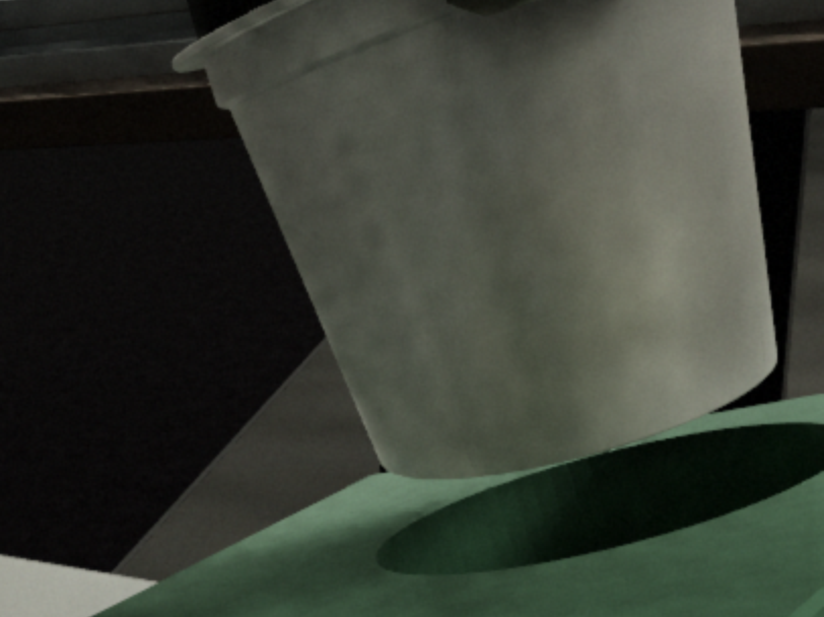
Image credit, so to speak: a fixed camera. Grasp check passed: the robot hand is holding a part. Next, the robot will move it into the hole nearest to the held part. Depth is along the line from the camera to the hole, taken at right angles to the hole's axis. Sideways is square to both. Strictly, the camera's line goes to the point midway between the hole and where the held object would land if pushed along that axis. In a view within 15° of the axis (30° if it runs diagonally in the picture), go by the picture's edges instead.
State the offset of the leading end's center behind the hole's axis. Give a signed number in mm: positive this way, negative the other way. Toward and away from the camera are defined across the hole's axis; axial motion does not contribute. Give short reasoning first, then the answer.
Leading end at (567, 408), hole at (596, 496)
Gap along the axis ≈ 8.3 mm
Pushed straight in, it lands at (590, 488)
Its miss has a component of 9.0 px away from the viewer
Scale that way ≈ 2.1 px/mm
Offset = 9.0 / 2.1 = 4.3 mm
Answer: +4.3
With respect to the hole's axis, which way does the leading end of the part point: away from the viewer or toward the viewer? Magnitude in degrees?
away, 6°
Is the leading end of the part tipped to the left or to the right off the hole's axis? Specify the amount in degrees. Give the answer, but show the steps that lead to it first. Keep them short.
Leading end at (567, 408)
30 mm back along its center line: (482, 107)
If it were straight, that would be at (477, 109)
The difference has a component of 4.9 px to the right
At about 11.5 px/mm, that's 4.9 / 11.5 = 0.4 mm
Its back end leans asin(0.4 / 30) = 1° that way, so its leading end points to the left
Answer: left, 1°
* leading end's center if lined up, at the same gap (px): (571, 413)
